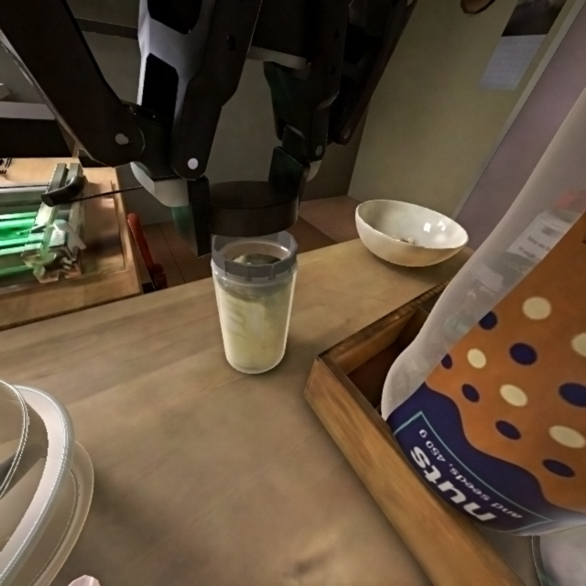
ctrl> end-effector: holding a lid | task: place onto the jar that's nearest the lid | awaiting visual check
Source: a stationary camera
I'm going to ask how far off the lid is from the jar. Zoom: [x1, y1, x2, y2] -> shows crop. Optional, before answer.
[140, 110, 330, 300]
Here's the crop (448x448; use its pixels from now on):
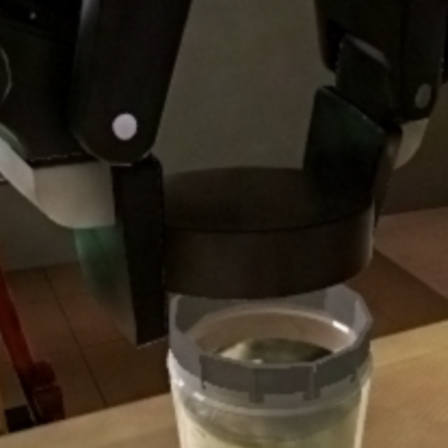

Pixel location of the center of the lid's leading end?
(254, 254)

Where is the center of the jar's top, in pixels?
(273, 310)

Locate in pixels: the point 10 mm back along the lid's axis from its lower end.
(249, 208)

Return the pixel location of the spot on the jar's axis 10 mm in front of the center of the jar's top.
(272, 269)

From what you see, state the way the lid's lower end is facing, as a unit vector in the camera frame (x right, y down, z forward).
[-0.03, 0.79, 0.62]

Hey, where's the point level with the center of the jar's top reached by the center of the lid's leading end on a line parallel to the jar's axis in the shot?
(255, 298)

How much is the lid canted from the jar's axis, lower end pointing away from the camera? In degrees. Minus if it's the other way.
-4

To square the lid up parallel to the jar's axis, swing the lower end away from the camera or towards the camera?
away

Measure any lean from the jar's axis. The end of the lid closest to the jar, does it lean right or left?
It leans right.

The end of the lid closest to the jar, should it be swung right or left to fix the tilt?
It should be swung left.

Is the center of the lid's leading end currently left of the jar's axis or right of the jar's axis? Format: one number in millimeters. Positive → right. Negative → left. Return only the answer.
-4.0

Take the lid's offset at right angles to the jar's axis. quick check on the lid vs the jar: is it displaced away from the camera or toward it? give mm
away from the camera, 5.2 mm

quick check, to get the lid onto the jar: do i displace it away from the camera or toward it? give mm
toward the camera, 5.2 mm
